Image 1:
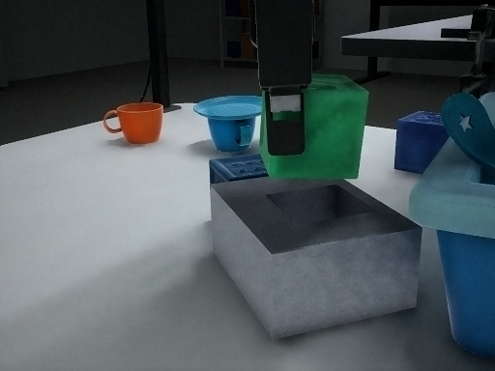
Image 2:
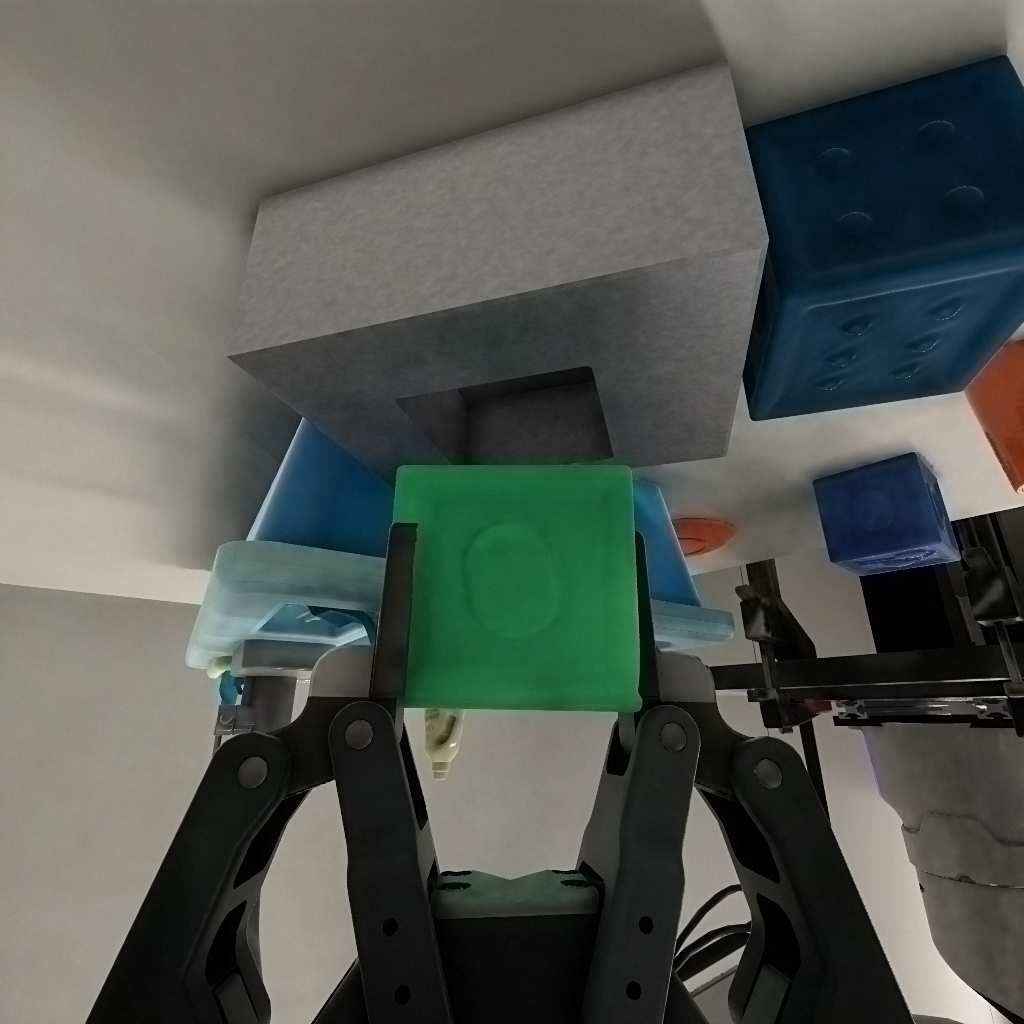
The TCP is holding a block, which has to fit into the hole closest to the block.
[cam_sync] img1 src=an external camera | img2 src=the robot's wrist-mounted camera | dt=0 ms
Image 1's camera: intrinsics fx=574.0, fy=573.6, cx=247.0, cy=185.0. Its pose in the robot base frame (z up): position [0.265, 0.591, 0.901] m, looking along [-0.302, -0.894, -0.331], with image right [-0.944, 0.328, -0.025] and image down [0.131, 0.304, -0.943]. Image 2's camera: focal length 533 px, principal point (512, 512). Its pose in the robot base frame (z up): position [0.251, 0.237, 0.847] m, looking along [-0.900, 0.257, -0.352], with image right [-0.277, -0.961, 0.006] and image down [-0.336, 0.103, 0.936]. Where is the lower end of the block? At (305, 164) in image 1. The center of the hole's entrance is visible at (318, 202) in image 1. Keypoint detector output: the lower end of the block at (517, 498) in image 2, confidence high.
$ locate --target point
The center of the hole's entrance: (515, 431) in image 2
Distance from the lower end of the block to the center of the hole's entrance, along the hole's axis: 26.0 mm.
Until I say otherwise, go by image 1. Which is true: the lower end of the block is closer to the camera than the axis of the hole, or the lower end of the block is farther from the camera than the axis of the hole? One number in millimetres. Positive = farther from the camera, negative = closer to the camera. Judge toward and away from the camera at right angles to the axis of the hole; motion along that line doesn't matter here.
-1.2

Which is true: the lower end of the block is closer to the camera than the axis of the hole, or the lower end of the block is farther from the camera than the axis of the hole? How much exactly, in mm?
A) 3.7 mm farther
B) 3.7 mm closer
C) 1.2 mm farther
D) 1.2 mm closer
D

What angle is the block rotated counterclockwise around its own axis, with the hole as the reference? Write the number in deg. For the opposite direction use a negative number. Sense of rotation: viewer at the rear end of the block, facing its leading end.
-14

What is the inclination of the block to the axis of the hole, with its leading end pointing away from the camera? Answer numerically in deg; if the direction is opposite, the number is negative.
1

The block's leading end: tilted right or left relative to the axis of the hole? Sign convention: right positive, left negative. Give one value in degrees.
-4

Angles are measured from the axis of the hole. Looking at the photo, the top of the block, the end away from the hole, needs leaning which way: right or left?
left

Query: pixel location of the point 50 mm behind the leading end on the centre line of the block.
(312, 86)

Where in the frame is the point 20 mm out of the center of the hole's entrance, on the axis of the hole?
(319, 173)

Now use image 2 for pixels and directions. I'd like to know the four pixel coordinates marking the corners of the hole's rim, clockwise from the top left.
(392, 399), (591, 364), (614, 458), (463, 477)

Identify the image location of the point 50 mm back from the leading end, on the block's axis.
(514, 687)

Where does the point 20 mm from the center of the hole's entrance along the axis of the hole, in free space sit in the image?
(515, 491)

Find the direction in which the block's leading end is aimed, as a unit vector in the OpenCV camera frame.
[0.02, -0.96, 0.28]

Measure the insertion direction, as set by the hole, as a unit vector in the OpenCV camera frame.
[-0.01, -0.94, 0.35]

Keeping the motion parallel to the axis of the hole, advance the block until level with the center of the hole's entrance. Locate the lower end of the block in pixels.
(516, 417)

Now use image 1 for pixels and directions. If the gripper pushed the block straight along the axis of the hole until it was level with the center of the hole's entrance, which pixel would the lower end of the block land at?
(305, 203)

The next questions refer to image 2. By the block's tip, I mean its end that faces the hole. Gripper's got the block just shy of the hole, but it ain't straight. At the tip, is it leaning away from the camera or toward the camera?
Toward

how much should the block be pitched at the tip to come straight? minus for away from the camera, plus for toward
-4°
